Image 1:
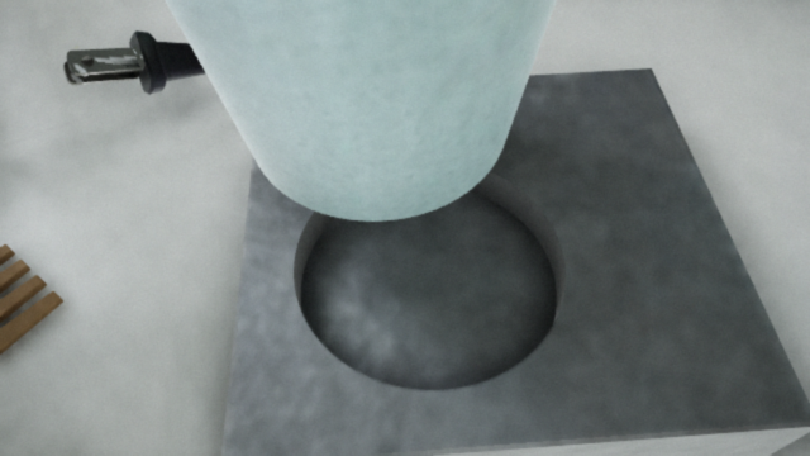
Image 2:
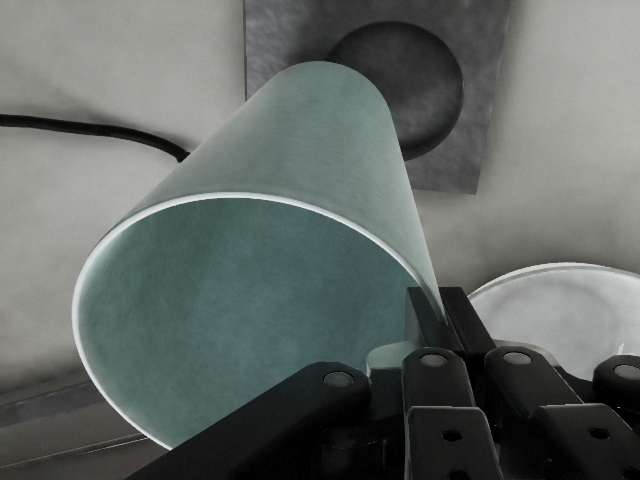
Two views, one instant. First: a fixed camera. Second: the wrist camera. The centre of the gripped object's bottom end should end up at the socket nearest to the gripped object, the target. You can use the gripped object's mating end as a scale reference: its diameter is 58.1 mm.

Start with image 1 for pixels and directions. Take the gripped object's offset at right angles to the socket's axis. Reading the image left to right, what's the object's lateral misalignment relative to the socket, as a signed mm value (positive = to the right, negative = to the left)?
-10.4 mm
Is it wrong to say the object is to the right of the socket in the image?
Yes
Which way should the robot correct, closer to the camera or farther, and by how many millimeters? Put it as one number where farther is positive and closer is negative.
-24.3 mm
